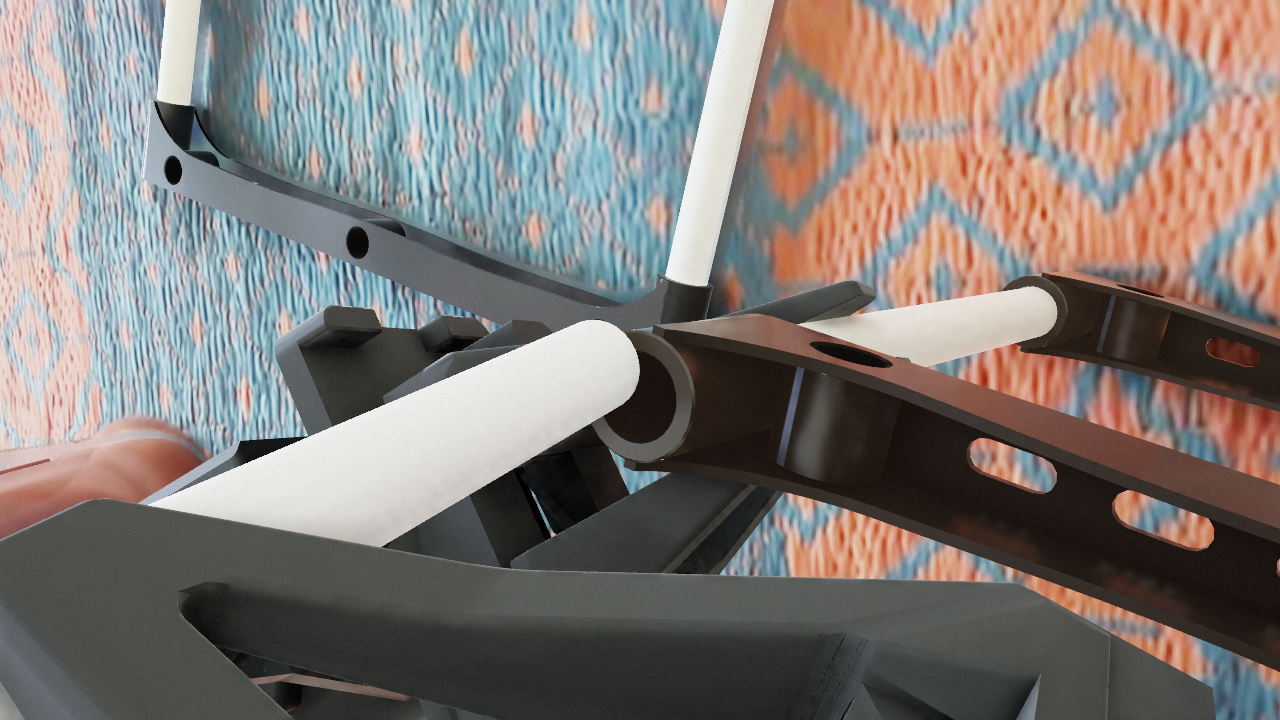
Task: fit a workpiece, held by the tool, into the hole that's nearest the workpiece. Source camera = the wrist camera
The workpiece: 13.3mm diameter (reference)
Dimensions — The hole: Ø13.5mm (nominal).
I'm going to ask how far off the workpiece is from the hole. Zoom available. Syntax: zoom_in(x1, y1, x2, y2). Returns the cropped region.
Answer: zoom_in(360, 160, 800, 600)
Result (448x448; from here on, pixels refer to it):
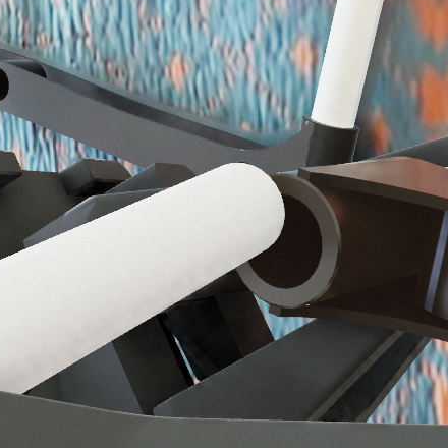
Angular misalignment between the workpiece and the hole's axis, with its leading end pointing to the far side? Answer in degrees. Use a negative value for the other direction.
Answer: 9
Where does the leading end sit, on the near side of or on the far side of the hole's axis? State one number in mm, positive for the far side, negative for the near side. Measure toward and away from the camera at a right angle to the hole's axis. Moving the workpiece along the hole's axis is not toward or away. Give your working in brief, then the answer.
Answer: Leading end at [241, 209], hole at [282, 241]
Gap along the axis ≈ 3.3 mm
Pushed straight in, it lands at [255, 206]
Its miss has a component of 20.2 px to the far side
Scale that way ≈ 5.69 px/mm
Offset = 20.2 / 5.69 = 3.6 mm
So: 3.6
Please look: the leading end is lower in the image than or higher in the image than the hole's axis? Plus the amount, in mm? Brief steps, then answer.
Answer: Leading end at [241, 209], hole at [282, 241]
Gap along the axis ≈ 3.3 mm
Pushed straight in, it lands at [255, 206]
Its miss has a component of 38.9 px toward the top of the picture
Scale that way ≈ 7.01 px/mm
Offset = 38.9 / 7.01 = 5.5 mm
So: higher, 5.5 mm
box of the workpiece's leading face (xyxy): [199, 162, 284, 254]
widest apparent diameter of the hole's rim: 96 px
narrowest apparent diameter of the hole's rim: 78 px
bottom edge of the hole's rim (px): [290, 288]
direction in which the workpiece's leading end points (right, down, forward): [0.40, -0.21, 0.89]
